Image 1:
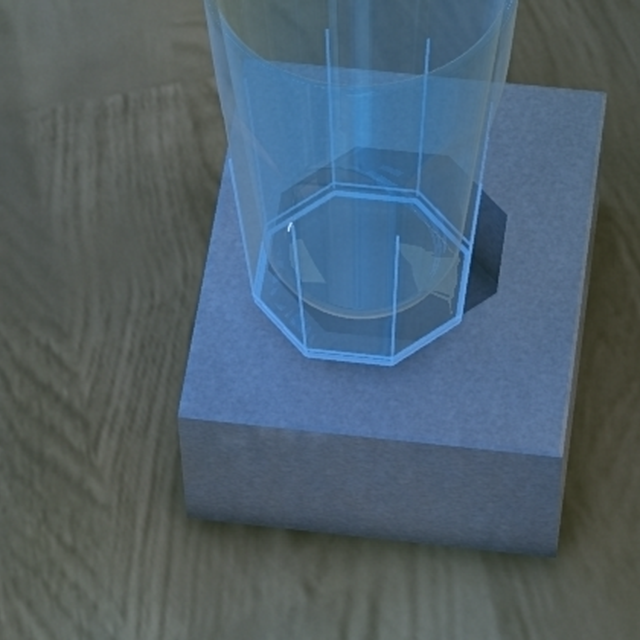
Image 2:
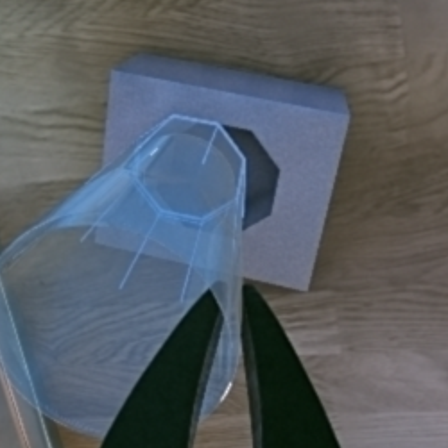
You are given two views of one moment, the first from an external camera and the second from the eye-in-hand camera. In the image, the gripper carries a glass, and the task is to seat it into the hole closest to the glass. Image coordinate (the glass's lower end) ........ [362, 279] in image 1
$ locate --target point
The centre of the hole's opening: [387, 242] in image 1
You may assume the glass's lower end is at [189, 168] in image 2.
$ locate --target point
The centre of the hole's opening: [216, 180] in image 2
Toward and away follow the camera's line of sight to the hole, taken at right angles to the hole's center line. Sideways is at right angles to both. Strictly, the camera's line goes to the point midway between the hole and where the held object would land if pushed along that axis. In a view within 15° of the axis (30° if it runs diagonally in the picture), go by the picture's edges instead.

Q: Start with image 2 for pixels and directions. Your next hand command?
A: Shift the glass 16.2 mm right and 1.1 mm away from the camera. Then slide it straight in.
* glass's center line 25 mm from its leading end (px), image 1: [362, 225]
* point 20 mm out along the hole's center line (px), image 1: [387, 199]
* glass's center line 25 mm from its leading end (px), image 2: [179, 187]
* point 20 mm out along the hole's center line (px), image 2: [210, 196]
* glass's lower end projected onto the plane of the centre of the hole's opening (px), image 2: [190, 166]
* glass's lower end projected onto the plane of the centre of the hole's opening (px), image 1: [362, 285]
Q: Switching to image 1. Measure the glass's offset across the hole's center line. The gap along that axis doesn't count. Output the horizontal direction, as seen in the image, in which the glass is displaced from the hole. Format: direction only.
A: left
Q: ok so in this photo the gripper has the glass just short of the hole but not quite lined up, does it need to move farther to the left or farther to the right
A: farther to the right
